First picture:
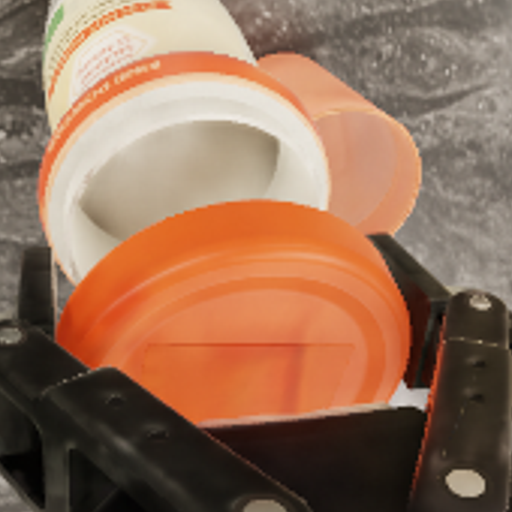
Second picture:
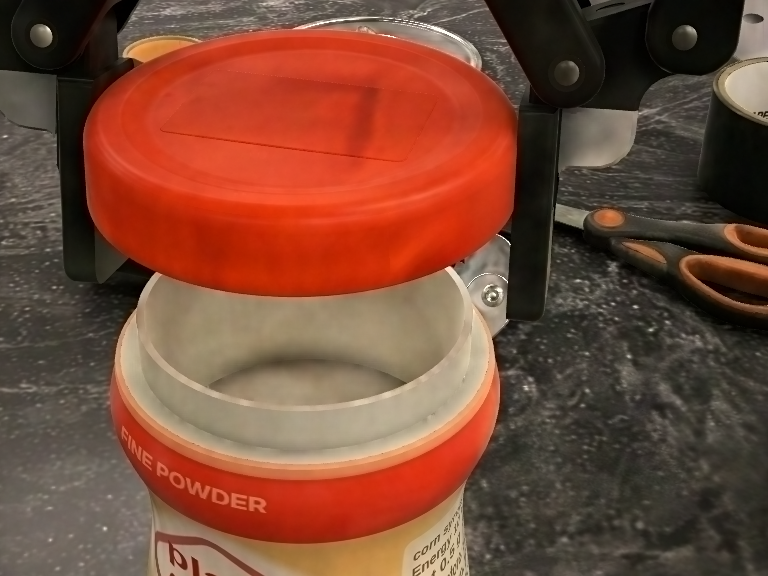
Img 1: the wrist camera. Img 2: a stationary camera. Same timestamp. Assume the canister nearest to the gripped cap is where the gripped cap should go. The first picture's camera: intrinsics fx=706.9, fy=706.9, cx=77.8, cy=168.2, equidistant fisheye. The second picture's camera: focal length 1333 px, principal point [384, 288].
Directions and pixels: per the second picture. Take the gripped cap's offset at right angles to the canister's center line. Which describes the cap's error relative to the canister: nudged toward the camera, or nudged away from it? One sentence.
It's nudged toward the camera.
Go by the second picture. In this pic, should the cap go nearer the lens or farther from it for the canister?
Farther
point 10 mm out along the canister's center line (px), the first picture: [206, 259]
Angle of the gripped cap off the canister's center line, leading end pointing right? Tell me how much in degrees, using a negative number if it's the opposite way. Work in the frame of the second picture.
1
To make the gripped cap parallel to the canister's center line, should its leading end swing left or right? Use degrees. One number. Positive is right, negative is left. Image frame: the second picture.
-1
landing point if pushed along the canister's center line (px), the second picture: [305, 328]
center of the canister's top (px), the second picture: [305, 304]
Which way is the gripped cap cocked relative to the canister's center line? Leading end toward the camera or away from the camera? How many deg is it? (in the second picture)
toward, 1°
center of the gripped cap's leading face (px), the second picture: [303, 181]
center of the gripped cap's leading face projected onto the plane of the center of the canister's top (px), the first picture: [202, 260]
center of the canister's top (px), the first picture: [198, 234]
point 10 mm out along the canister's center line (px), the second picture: [305, 260]
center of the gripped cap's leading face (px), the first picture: [229, 348]
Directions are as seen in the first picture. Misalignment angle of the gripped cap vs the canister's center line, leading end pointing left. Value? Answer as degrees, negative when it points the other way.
-1
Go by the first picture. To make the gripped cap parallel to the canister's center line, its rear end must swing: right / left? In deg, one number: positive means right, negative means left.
1
